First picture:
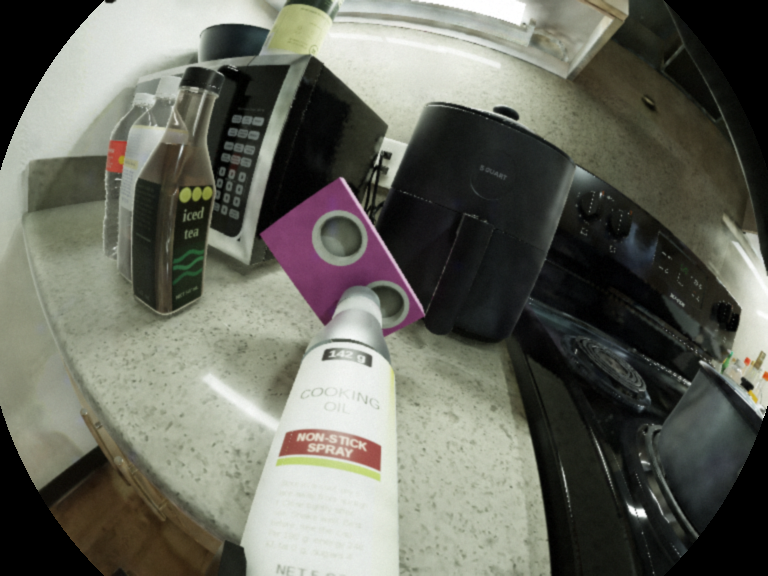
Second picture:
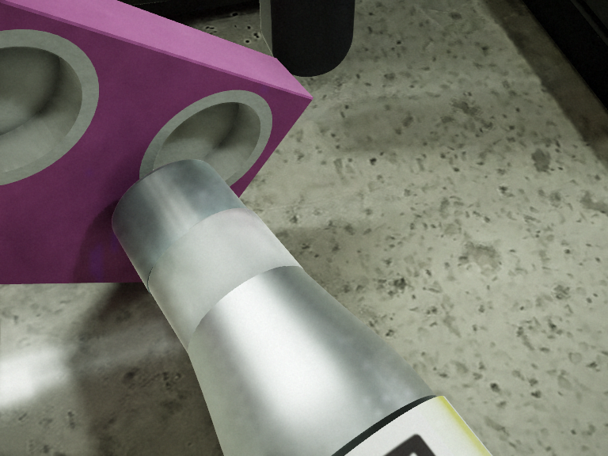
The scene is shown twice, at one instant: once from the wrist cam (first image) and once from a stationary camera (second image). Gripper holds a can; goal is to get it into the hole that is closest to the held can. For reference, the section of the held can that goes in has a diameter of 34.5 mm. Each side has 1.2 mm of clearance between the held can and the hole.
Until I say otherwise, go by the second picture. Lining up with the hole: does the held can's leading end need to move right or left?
Right

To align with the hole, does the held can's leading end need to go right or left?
Right

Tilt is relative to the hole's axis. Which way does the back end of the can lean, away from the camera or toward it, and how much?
Away from the camera, 3 degrees.

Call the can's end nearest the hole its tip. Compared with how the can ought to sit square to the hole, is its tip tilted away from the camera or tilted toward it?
Toward it

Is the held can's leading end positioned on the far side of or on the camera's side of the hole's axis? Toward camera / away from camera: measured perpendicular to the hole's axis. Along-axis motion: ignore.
Camera's side

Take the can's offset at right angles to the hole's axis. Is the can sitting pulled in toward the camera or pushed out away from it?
Pulled in toward the camera, 5.9 mm.
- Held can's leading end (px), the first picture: (360, 303)
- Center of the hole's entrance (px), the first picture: (383, 305)
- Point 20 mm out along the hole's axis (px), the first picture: (382, 316)
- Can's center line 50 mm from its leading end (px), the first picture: (353, 338)
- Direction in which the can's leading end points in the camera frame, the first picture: [0.01, -0.42, 0.91]
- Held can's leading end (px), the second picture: (163, 199)
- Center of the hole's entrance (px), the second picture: (208, 151)
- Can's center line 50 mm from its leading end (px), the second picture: (261, 335)
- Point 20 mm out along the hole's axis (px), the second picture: (245, 196)
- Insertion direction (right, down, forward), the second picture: [-0.57, -0.69, 0.44]
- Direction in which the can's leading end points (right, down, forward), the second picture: [-0.58, -0.72, 0.39]
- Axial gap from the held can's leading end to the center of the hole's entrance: 8.0 mm
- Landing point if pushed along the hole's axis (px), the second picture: (149, 180)
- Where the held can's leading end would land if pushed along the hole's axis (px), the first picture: (360, 299)

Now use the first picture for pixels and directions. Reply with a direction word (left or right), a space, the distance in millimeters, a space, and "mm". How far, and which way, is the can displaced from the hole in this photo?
left 19.4 mm

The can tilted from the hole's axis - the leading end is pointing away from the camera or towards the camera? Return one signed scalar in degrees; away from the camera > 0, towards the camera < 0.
-3

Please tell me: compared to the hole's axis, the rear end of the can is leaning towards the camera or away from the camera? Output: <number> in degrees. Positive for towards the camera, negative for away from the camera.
-3
